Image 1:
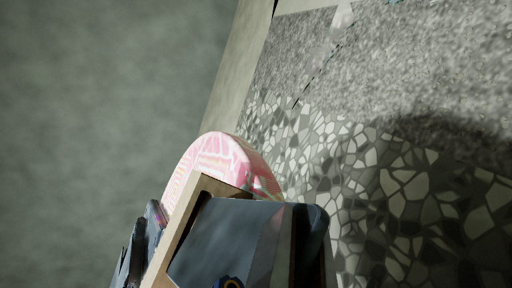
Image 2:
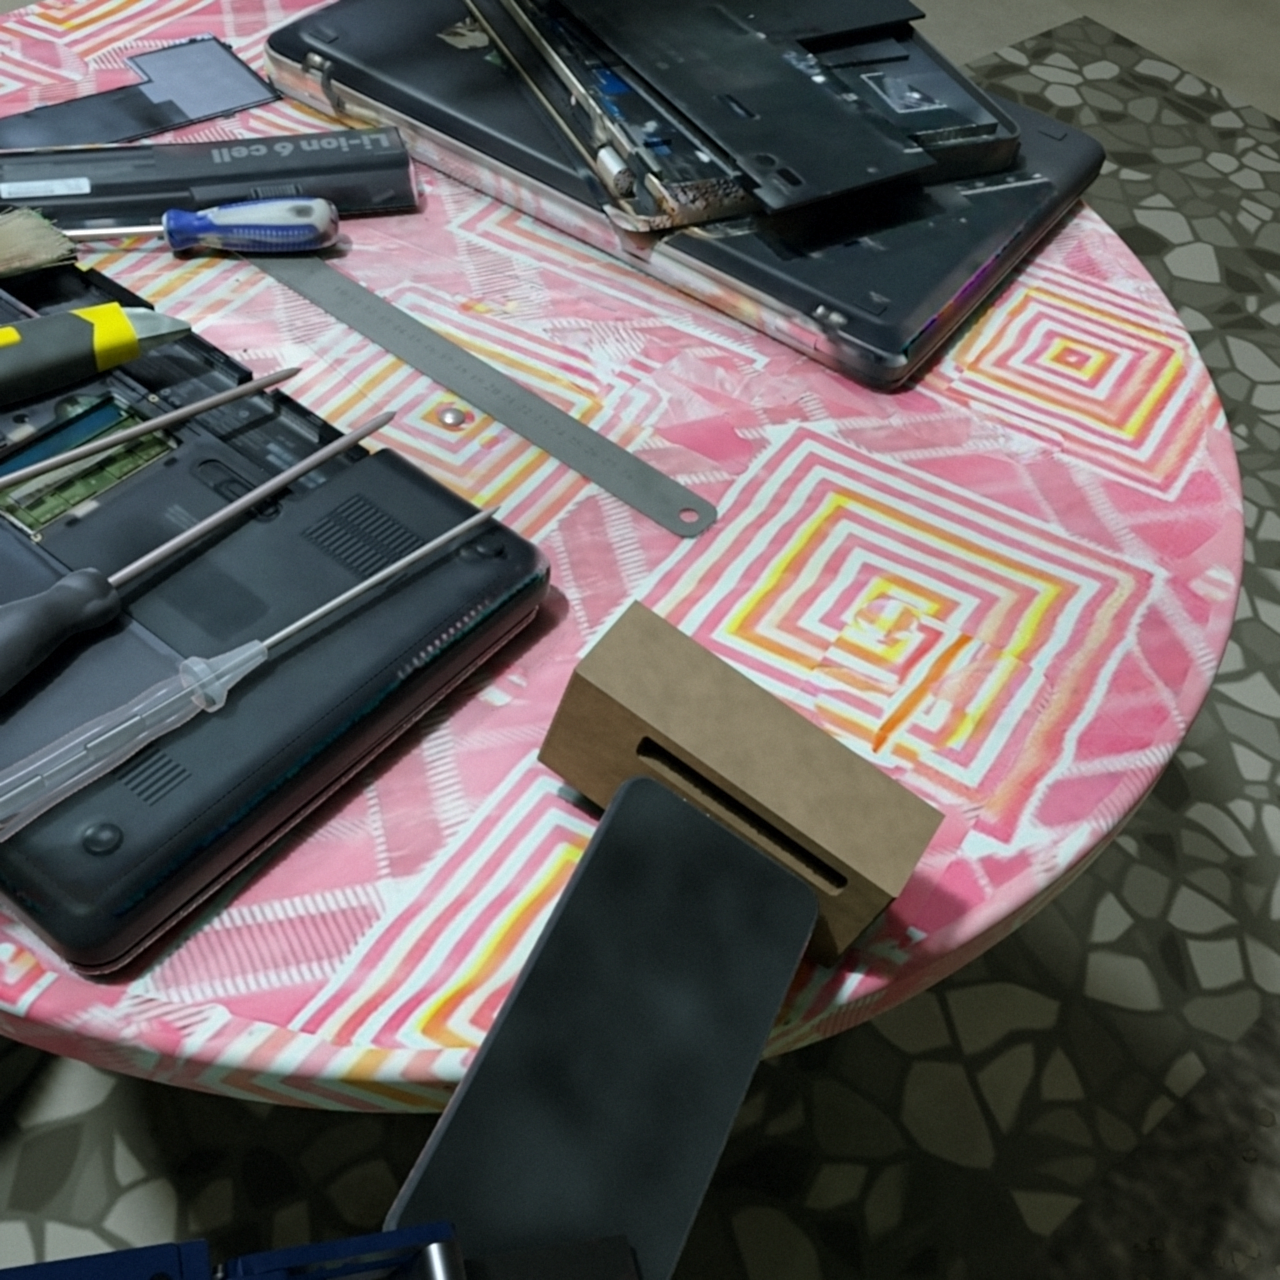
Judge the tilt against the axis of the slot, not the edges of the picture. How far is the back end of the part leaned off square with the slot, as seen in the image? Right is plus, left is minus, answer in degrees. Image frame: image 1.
4°

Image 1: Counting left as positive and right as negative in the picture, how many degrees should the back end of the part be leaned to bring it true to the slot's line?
4°

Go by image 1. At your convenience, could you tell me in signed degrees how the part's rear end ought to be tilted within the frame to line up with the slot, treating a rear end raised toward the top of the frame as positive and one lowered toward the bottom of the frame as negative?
-8°

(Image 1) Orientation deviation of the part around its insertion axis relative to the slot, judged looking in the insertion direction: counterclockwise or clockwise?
clockwise
